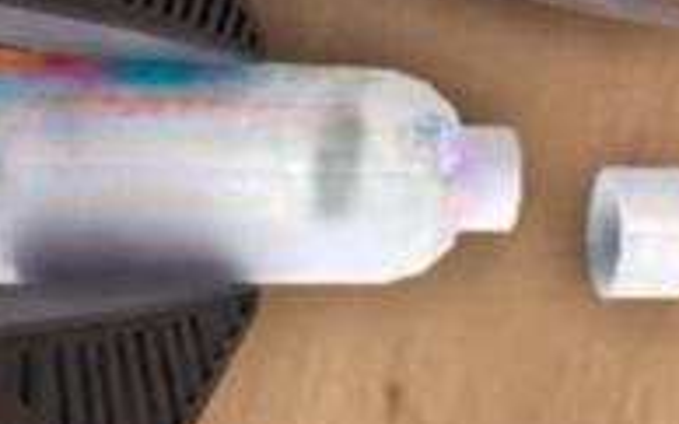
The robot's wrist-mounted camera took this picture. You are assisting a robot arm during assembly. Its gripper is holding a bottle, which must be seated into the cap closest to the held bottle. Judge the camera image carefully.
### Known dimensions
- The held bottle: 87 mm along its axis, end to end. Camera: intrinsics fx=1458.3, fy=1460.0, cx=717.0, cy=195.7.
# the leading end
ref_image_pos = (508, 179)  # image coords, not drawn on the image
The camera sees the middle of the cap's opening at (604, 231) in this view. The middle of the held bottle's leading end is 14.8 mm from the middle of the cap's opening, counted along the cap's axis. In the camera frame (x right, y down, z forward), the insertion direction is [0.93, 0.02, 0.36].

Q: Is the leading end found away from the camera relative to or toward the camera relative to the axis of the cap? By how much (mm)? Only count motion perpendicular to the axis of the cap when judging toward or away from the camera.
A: Away, 1.7 mm
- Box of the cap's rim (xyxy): [589, 177, 621, 286]
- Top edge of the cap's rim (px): (606, 176)
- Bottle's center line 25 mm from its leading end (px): (338, 175)
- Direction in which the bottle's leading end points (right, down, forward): [0.93, 0.02, 0.37]
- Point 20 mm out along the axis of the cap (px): (475, 229)
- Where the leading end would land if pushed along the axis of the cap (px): (602, 182)
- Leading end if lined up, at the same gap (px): (510, 230)
